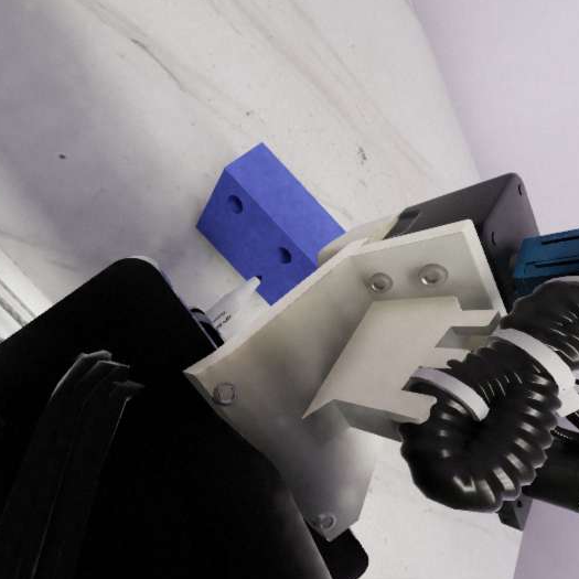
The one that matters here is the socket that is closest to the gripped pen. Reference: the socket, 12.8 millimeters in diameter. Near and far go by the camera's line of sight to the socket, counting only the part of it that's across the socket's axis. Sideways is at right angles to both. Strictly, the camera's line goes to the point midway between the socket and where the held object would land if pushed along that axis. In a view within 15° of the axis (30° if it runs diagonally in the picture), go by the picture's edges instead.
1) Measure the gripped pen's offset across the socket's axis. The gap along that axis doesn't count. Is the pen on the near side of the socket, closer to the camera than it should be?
No
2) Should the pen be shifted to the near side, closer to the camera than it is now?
Yes
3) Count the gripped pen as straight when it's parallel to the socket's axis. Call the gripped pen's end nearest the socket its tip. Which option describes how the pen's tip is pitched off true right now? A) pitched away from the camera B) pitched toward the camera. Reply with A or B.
B
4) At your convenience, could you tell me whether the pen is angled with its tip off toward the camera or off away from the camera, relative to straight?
Toward
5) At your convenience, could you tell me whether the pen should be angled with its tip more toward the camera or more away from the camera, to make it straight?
Away
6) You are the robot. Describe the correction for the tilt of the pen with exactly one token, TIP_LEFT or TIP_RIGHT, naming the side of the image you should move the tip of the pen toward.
TIP_LEFT
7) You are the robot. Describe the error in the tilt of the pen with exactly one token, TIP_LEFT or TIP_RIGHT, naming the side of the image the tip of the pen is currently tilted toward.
TIP_RIGHT
